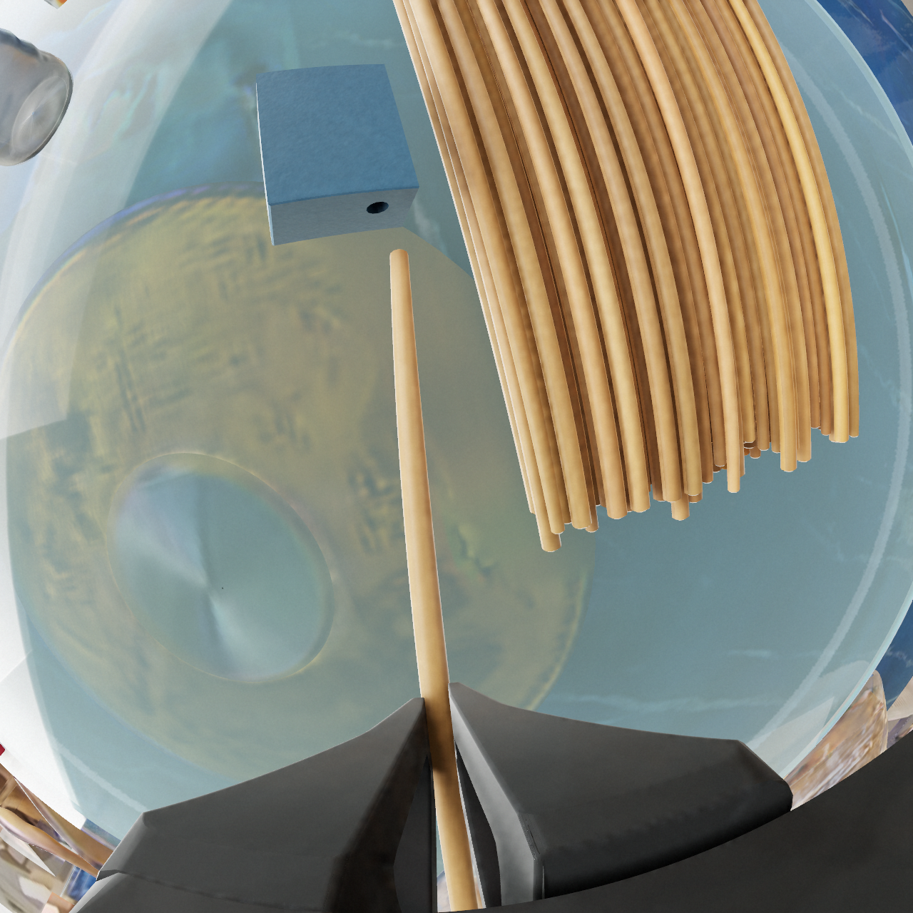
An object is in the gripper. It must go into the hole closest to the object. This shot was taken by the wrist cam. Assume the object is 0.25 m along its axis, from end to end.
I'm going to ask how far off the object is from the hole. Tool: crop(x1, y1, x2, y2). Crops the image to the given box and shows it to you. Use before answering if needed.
crop(320, 170, 490, 340)
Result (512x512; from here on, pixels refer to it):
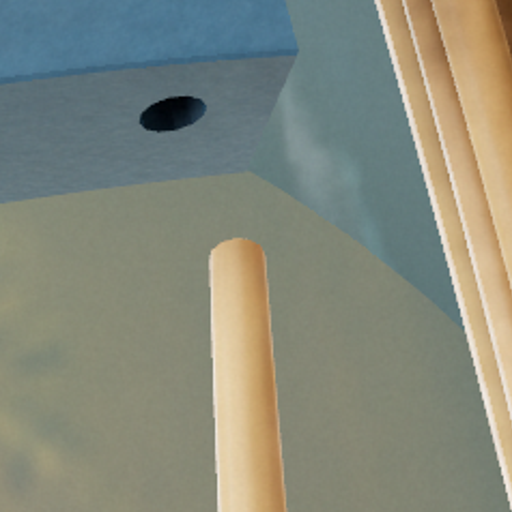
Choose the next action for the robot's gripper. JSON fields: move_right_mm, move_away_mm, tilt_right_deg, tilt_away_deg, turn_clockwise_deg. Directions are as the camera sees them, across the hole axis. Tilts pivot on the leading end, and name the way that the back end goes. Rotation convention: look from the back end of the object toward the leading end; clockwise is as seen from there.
{"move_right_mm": -2.9, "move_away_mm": -3.4, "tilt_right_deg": 8, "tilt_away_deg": 17, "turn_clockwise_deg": 0}
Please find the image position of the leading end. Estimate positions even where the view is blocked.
[237, 250]
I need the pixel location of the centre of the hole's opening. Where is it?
[172, 114]
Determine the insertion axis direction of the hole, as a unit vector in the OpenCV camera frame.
[-0.24, -0.97, -0.04]
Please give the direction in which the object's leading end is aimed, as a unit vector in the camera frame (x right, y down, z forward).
[-0.10, -0.96, 0.26]
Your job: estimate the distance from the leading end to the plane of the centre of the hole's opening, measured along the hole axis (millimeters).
14.7 mm
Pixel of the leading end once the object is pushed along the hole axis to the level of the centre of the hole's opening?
[205, 123]
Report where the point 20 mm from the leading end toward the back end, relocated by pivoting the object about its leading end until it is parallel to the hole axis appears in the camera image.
[284, 441]
